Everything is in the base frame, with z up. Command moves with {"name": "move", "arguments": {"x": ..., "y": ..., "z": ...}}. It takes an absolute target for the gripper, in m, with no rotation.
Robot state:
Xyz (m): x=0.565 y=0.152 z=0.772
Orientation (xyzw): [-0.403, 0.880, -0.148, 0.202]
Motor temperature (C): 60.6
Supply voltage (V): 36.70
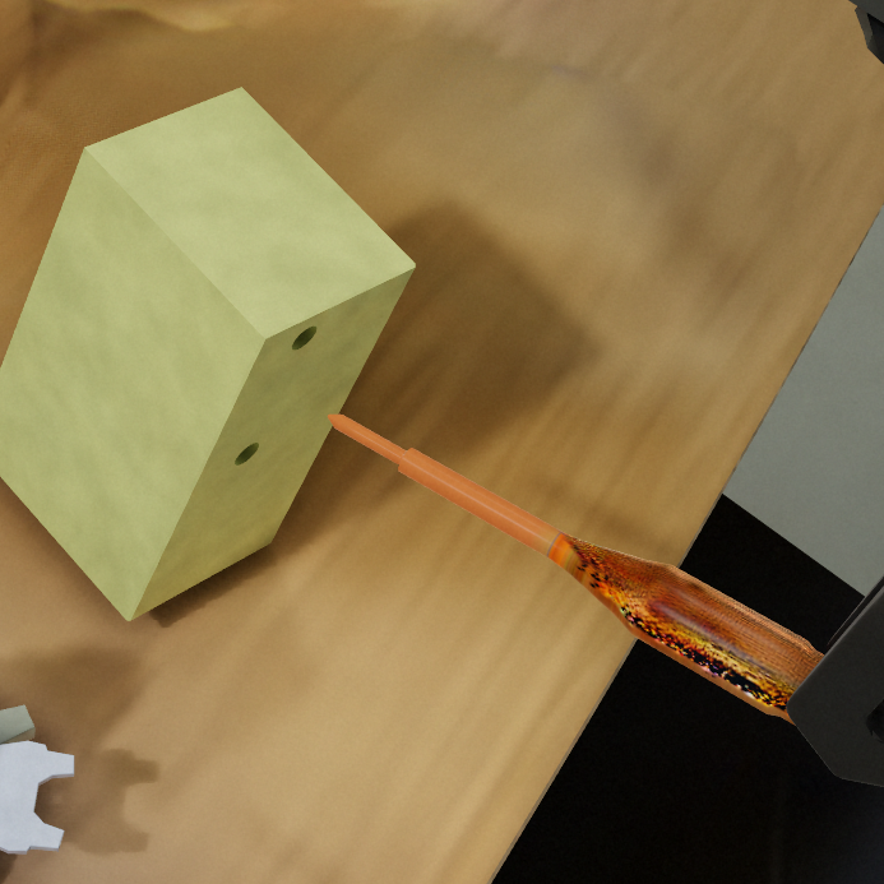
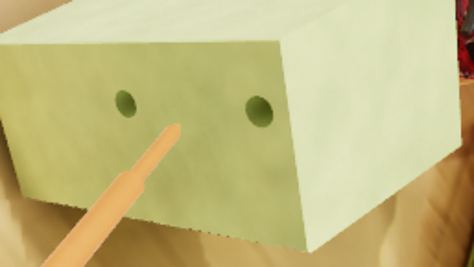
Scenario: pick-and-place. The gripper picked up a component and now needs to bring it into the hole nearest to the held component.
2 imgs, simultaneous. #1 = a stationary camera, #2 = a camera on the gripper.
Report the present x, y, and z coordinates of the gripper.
x=0.565 y=0.152 z=0.772
